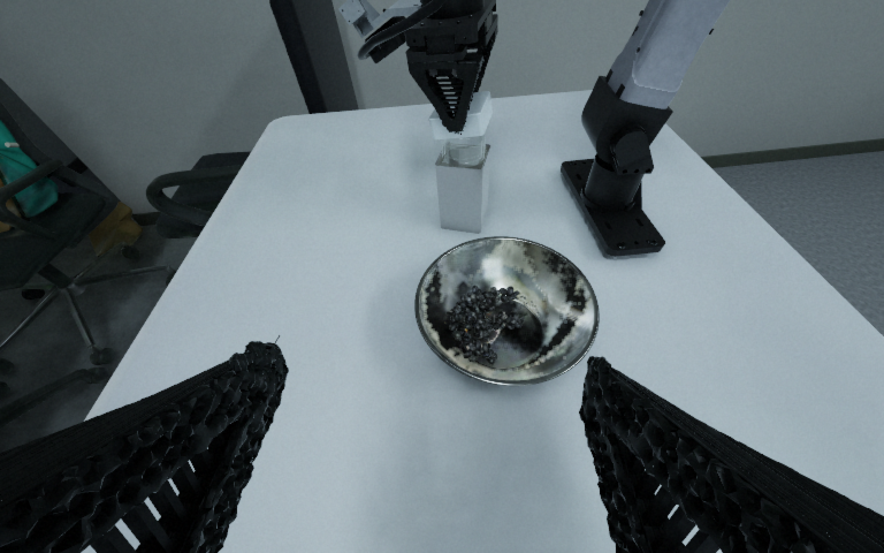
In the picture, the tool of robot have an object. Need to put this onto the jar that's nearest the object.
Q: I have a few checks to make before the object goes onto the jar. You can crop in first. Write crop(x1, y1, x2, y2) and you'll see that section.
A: crop(380, 80, 500, 200)
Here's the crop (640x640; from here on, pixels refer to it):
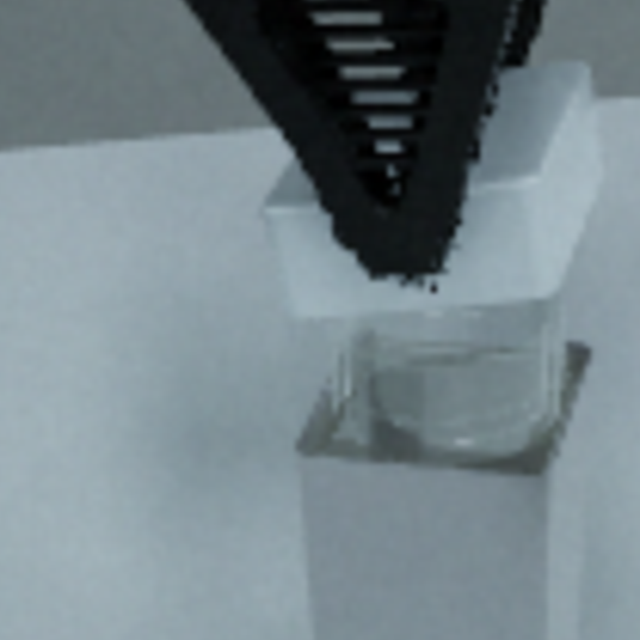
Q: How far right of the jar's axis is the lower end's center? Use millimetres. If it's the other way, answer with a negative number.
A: 1
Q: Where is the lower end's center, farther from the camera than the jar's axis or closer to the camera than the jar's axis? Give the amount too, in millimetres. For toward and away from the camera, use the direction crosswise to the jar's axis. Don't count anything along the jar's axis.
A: Hard to tell from this view: somewhere between 1 mm farther and 13 mm farther. A closer look or another angle would help.
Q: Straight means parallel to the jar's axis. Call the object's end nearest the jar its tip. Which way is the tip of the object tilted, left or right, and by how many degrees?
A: Right, 9.0 degrees
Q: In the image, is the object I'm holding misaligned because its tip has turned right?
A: Yes
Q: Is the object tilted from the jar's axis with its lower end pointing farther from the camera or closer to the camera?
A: closer
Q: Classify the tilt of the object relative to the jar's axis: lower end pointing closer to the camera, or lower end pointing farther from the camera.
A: closer
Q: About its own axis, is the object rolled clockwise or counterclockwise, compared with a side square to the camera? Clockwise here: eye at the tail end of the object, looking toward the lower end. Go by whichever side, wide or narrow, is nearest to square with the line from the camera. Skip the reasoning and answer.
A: clockwise
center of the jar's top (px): [445, 312]
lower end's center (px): [447, 245]
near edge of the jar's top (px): [446, 372]
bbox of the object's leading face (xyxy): [282, 171, 605, 322]
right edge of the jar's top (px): [563, 307]
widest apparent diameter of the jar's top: 230 px
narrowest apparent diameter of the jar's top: 113 px
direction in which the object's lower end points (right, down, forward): [0.22, 0.67, 0.71]
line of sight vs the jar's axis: 62.4 degrees
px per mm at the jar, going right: 4.5
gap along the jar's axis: 14 mm
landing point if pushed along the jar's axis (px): [448, 304]
